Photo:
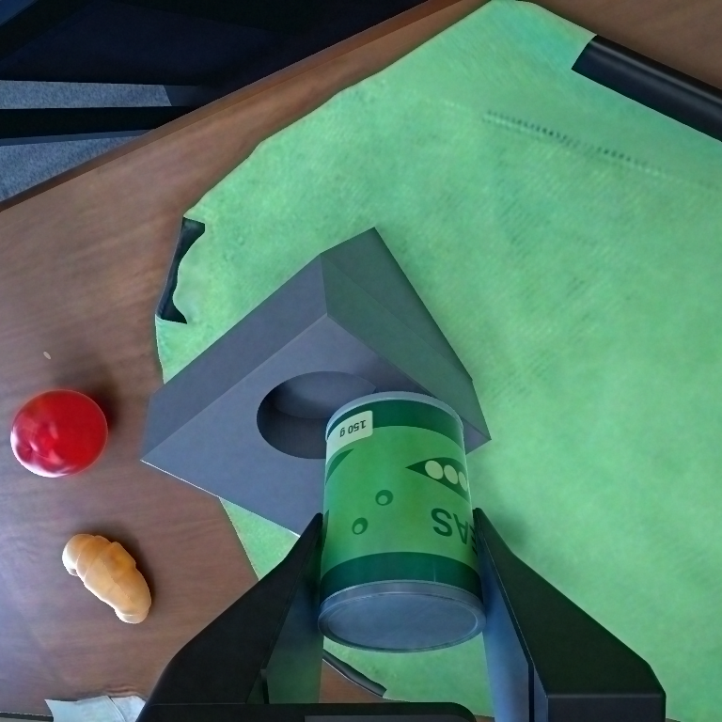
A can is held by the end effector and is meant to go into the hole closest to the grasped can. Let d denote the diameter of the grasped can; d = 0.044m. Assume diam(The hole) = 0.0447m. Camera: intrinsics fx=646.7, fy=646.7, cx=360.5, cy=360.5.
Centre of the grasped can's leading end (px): (394, 433)
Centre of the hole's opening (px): (322, 418)
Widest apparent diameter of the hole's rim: 131 px
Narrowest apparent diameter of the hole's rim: 87 px
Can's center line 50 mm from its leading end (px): (400, 585)
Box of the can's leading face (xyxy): [326, 390, 462, 469]
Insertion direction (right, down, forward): [-0.11, -0.68, 0.72]
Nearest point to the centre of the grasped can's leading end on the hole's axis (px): (325, 450)
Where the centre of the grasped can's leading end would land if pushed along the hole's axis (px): (388, 401)
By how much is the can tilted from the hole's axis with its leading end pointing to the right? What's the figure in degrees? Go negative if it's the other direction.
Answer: +7
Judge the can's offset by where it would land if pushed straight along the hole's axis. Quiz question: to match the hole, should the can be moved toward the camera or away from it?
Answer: Away from it
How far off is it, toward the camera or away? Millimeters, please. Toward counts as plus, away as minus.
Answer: +3.7 mm
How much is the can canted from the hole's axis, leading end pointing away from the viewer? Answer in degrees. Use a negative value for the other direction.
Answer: -5
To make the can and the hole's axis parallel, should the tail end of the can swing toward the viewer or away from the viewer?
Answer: Toward
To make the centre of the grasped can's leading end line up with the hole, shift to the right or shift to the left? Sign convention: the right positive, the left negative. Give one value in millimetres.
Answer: -22.7
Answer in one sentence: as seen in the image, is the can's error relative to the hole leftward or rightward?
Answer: Its error is rightward.
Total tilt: 8°
